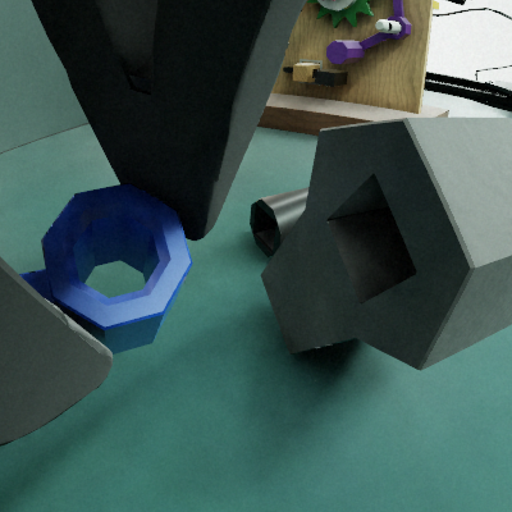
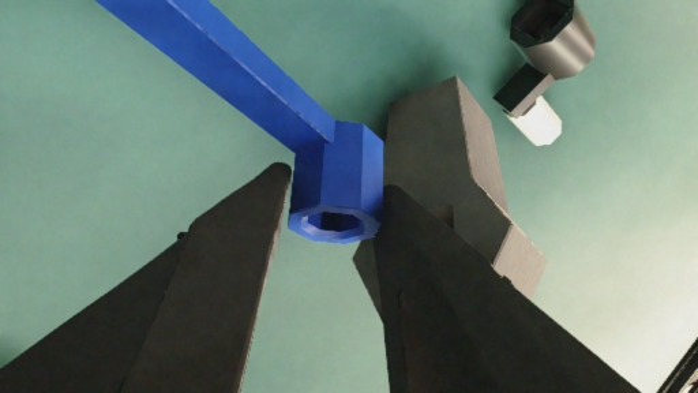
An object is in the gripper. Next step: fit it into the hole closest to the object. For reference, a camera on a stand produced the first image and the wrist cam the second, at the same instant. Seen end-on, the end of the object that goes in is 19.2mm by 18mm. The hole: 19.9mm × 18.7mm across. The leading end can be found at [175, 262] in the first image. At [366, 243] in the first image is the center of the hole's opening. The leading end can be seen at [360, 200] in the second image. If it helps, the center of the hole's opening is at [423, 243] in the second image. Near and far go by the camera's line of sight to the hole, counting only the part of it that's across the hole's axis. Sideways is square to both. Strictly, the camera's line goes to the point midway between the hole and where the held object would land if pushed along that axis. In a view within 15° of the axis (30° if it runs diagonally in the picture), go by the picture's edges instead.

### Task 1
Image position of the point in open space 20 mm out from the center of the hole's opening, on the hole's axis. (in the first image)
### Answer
[268, 269]

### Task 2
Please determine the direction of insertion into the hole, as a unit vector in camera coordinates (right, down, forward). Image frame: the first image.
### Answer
[0.83, -0.27, 0.49]

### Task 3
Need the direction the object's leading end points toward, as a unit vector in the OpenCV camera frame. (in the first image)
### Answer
[0.82, -0.24, 0.52]

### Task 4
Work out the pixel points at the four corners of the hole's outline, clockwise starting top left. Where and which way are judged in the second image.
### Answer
[395, 218], [452, 203], [456, 272], [394, 282]

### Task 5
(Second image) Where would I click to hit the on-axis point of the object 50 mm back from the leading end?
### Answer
[166, 68]

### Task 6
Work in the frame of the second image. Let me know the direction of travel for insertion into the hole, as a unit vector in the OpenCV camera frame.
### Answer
[0.60, 0.41, 0.69]

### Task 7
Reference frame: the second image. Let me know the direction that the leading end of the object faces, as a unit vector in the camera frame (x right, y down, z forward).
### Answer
[0.58, 0.39, 0.71]

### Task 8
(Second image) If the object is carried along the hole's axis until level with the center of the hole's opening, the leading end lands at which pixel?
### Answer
[436, 253]

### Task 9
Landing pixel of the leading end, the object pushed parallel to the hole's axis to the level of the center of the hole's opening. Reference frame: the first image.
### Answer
[368, 216]

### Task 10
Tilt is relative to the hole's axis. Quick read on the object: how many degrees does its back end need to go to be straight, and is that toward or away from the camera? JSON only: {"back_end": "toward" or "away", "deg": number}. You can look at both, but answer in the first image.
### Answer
{"back_end": "away", "deg": 1.6}

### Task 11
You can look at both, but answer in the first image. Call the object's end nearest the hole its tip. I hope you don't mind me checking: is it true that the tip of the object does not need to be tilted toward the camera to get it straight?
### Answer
No

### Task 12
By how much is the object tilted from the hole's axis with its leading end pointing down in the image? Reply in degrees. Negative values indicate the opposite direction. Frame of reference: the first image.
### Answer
+1.8

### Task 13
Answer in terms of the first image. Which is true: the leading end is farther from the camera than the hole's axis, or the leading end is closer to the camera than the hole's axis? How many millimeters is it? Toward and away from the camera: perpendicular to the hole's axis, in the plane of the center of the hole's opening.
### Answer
Closer, 2.6 mm

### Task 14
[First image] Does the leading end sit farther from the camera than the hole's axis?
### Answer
No
